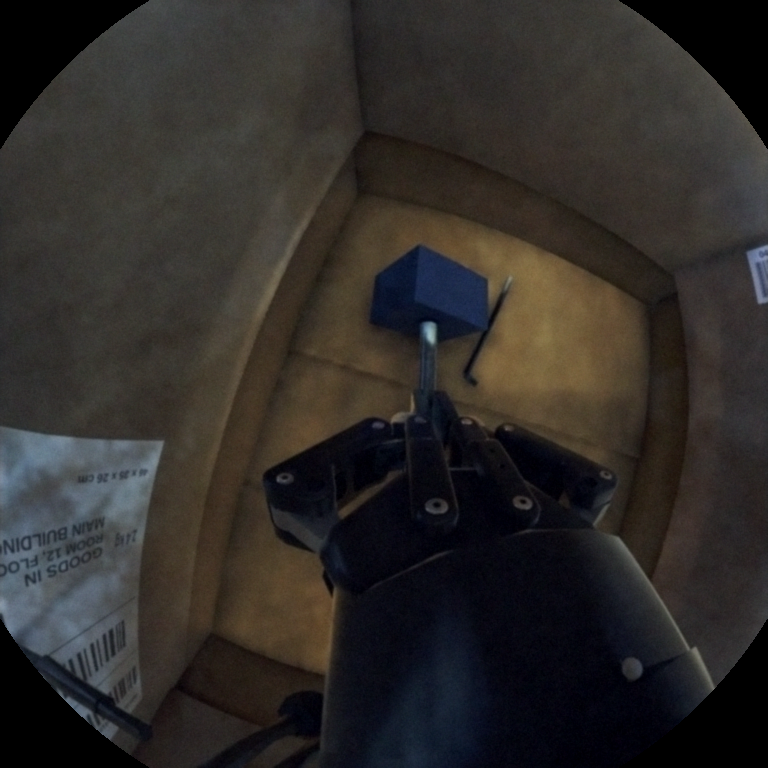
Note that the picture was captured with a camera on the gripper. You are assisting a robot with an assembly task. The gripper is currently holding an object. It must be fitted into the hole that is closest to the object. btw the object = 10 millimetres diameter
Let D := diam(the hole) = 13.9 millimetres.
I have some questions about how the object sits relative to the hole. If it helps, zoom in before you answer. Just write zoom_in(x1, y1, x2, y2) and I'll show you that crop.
zoom_in(370, 290, 470, 390)
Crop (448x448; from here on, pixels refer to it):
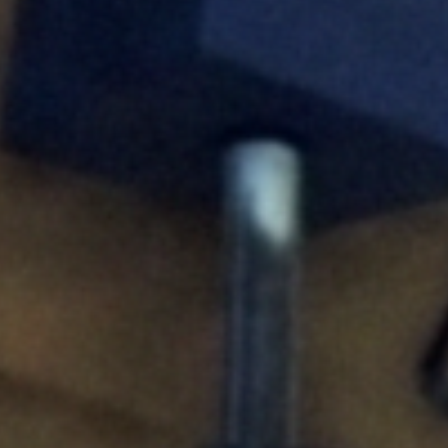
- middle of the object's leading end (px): (262, 153)
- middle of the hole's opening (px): (263, 142)
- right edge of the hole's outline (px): (313, 146)
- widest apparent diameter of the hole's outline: 100 px
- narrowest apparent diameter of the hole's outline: 35 px
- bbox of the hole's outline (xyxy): [213, 123, 313, 159]
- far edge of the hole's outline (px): (262, 159)
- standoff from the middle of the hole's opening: 2.4 mm
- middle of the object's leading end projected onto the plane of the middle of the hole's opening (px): (263, 137)
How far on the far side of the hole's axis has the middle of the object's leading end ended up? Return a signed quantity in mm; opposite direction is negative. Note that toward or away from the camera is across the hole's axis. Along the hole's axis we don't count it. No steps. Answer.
-1.8
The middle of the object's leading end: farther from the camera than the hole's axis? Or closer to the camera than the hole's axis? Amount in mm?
closer, 1.8 mm
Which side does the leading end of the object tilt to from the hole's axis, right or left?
left
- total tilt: 4°
